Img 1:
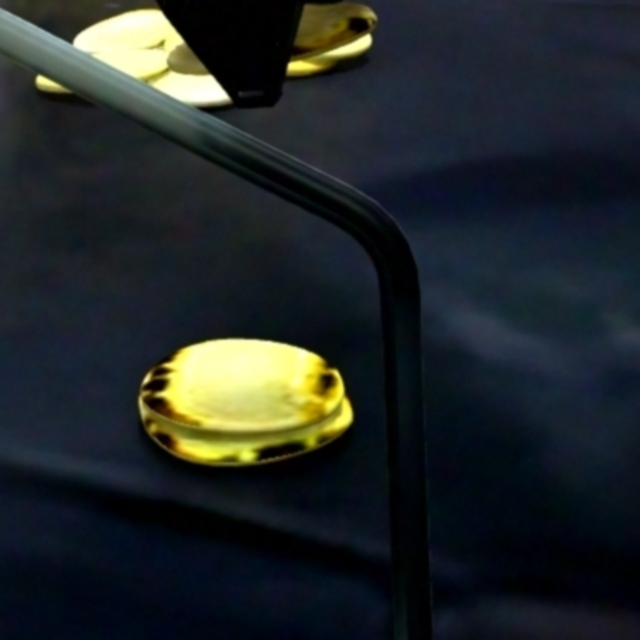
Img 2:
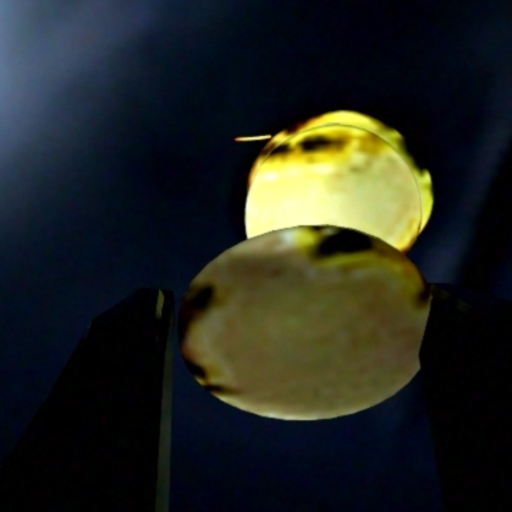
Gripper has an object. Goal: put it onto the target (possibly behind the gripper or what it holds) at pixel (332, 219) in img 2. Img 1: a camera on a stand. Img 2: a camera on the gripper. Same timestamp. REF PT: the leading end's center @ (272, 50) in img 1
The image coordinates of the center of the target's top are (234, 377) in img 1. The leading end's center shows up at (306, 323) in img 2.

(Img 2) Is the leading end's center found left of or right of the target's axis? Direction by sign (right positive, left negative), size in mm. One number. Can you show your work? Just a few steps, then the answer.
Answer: Leading end at (306, 323), target at (332, 219)
Gap along the axis ≈ 53.0 mm
Pushed straight on, it lands at (302, 193)
Its miss has a component of 27.6 px left
Scale that way ≈ 5.24 px/mm
Offset = 27.6 / 5.24 = 5.3 mm
Answer: -5.3
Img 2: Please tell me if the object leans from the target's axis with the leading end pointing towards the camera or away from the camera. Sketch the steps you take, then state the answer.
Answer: If it were straight, the object would be seen about 28° from end-on
It's seen about 40° from end-on
Its rear end leans 40 - 28 = 12° away from the camera, so its leading end points towards the camera
Answer: Towards
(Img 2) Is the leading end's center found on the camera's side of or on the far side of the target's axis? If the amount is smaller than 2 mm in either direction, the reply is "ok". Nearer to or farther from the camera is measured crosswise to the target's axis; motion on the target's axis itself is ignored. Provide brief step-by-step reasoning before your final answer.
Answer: Img 2: leading end at (306, 323), target at (332, 219)
Img 1: leading end at (272, 50), target at (234, 377)
Let g be the gap along the axis, d the offset away from img 2's camera, and s the offset to the right in img 2
s ≈ -5.3 mm
In img 2 it looks 13.3 mm out along the axis: 0.36 g + 0.93 d + 0.04 s = 13.3
In img 1 it looks 50.2 mm out along the axis: 0.91 g + 0.06 d - 0.4 s = 50.2
Solving: g = 53.2 mm, d = -6.1 mm
Answer: Camera's side
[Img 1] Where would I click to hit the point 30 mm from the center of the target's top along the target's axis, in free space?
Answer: (232, 202)
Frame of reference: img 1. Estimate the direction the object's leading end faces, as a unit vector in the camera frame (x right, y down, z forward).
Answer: [0.22, 0.91, 0.34]
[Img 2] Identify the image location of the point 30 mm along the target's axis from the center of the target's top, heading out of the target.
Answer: (340, 285)
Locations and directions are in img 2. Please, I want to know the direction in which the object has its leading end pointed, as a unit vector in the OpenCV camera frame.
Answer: [0.09, -0.65, 0.75]
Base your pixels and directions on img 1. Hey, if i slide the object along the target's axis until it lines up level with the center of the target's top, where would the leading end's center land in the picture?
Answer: (273, 366)
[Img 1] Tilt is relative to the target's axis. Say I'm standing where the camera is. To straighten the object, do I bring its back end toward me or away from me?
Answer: Toward
